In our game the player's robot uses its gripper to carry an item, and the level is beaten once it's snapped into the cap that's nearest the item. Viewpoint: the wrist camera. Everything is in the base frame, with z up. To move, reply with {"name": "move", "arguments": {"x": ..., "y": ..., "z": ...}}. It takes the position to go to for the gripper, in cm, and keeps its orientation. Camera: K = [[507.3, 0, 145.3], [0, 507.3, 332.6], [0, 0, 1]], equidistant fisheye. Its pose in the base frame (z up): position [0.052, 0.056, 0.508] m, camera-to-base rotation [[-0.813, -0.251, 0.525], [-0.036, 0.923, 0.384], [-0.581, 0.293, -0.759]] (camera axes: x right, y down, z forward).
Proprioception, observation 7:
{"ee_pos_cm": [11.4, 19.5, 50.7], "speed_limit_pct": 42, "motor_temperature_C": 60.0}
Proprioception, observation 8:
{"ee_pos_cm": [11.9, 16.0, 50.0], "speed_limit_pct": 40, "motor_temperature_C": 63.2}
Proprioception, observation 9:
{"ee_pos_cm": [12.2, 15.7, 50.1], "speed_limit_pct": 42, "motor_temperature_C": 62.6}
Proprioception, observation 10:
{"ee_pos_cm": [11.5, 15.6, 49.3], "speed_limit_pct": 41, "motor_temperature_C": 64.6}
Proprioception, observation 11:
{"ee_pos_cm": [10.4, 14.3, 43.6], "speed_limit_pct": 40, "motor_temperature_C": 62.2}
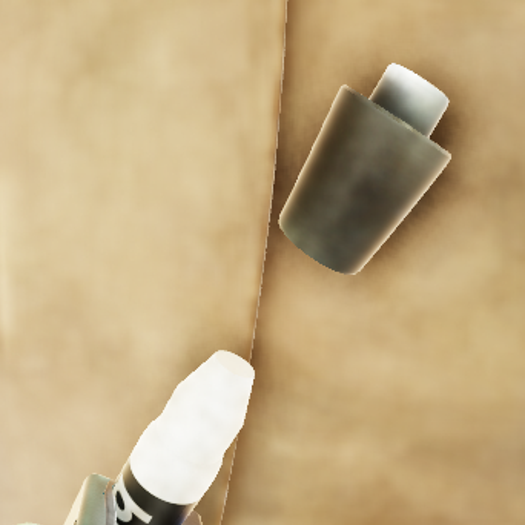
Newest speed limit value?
40%

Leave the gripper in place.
{"name": "move", "arguments": {"x": 10.4, "y": 14.3, "z": 43.6}}
